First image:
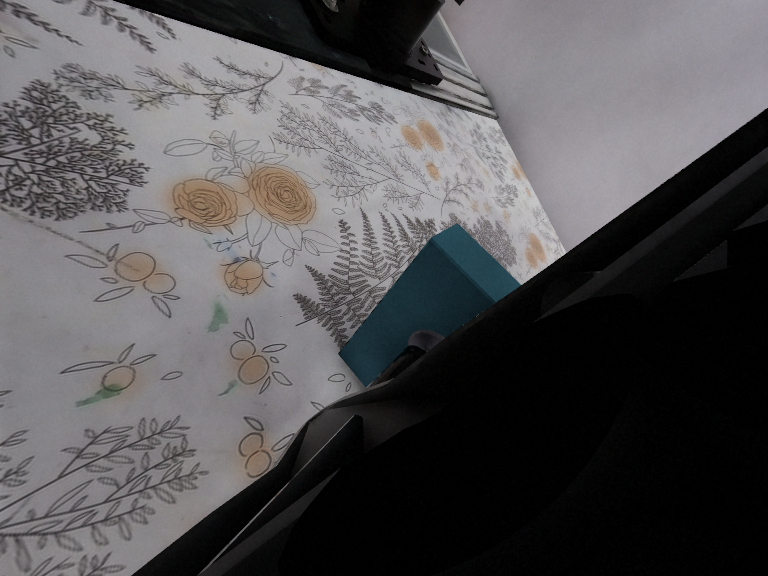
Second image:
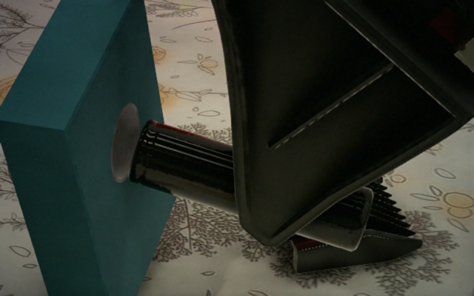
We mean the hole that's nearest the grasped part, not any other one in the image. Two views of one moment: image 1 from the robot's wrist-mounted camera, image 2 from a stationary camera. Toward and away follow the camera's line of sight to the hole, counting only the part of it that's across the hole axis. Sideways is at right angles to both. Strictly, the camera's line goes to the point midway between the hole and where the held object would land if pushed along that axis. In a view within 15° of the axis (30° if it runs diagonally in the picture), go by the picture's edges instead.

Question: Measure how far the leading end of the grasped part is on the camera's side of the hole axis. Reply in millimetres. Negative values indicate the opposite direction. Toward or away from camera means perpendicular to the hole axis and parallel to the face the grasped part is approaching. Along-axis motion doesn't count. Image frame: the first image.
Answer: -2

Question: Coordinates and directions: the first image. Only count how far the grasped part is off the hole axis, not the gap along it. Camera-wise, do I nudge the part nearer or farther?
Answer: nearer

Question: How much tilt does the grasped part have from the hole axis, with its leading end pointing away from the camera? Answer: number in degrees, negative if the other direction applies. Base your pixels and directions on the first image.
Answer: -15.2

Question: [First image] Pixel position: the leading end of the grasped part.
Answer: (425, 362)

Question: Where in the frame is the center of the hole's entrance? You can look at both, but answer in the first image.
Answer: (433, 356)

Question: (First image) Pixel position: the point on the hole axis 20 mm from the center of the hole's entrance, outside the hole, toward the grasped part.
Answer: (403, 390)

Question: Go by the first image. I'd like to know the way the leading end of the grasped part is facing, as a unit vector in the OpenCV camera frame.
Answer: [0.68, -0.55, 0.48]

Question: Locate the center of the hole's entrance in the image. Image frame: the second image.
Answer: (125, 143)

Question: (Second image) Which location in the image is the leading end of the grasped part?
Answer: (137, 149)

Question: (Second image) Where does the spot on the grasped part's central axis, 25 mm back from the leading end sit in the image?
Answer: (222, 176)

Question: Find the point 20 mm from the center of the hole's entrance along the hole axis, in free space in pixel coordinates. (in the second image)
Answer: (193, 153)

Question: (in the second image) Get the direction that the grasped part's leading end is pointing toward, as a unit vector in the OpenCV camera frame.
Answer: [-0.95, -0.30, 0.02]

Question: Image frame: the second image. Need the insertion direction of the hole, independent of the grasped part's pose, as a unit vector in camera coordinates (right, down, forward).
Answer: [-0.96, -0.15, 0.23]

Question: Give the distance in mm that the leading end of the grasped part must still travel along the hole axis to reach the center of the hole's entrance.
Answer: 3 mm

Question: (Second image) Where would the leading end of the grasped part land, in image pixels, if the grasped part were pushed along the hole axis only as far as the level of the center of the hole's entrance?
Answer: (126, 147)

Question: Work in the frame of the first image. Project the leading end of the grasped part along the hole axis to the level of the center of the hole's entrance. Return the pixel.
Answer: (430, 357)
